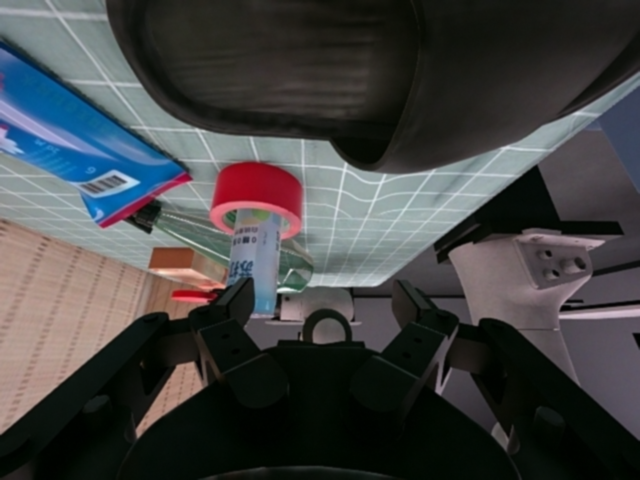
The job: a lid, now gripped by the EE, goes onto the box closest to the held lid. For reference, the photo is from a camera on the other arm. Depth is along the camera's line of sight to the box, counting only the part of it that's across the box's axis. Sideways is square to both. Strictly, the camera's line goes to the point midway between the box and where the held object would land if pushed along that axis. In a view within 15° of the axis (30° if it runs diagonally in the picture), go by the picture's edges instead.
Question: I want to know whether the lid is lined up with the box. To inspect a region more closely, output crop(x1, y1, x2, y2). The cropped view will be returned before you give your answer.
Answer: crop(130, 210, 260, 340)
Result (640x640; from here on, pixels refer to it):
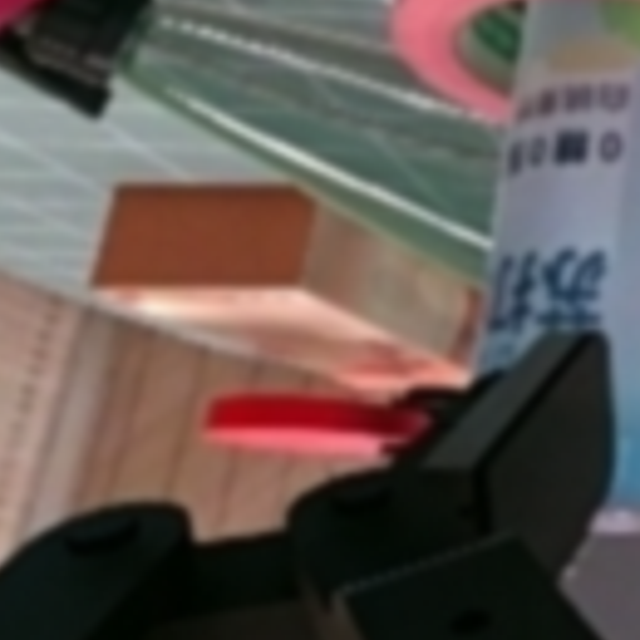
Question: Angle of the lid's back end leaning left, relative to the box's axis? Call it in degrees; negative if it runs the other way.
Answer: 0
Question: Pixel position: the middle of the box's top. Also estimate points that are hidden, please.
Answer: x=330, y=348
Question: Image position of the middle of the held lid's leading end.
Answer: x=323, y=411
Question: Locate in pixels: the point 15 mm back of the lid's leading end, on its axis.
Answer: x=316, y=442
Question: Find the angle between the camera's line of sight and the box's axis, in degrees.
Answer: 80°
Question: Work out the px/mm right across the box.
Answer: 2.3
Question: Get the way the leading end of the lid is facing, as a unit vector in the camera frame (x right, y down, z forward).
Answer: [0.01, -0.93, 0.37]
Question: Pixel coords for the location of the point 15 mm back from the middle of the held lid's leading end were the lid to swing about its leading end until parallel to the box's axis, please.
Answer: x=316, y=442
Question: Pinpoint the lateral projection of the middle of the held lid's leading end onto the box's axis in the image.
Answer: x=317, y=408
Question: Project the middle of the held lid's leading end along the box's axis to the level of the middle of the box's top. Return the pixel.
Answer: x=335, y=351
